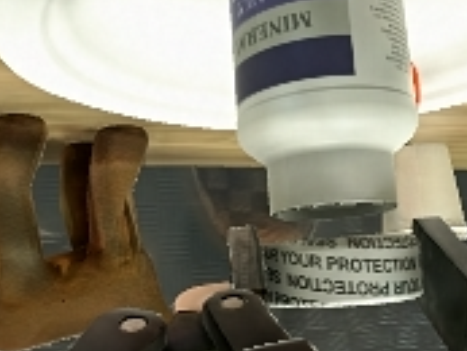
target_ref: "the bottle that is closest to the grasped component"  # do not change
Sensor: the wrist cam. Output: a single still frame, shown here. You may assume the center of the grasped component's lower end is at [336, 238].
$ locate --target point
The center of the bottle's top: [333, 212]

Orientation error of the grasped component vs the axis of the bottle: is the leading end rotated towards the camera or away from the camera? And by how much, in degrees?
4° towards
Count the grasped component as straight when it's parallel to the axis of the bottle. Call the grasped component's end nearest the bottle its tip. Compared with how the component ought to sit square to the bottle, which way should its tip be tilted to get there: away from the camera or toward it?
Away from the camera
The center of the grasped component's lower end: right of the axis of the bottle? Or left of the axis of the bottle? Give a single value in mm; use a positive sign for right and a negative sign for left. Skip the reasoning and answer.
0.0
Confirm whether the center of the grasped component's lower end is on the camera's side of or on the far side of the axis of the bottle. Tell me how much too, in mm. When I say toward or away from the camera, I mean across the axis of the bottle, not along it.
Hard to tell from this view: probably between 19.0 mm to the camera's side and 3.0 mm to the far side. A closer look or another angle would help.
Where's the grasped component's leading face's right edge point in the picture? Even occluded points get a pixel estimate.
[416, 232]
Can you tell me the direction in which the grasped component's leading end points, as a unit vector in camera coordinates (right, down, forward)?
[-0.08, -0.99, 0.11]
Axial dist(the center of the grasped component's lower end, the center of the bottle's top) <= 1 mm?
no
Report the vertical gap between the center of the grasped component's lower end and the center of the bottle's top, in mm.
6.6
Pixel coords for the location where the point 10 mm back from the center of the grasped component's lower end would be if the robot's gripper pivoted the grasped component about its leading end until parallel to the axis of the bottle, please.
[339, 278]
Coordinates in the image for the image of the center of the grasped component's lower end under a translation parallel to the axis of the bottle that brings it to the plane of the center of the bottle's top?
[333, 212]
